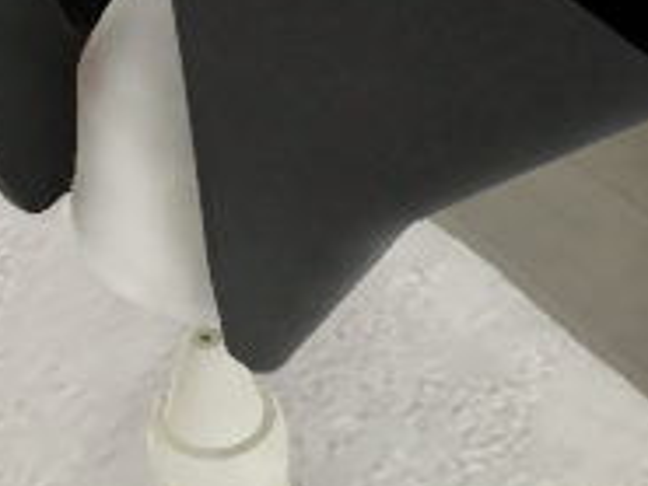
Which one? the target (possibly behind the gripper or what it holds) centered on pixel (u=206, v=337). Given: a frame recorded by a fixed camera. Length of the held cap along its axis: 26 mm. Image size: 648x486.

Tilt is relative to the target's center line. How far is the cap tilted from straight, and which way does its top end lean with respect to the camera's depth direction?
11 degrees, top end toward the camera

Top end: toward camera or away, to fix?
away

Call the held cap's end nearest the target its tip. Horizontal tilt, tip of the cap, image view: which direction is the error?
Left

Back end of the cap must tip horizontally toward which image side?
Left
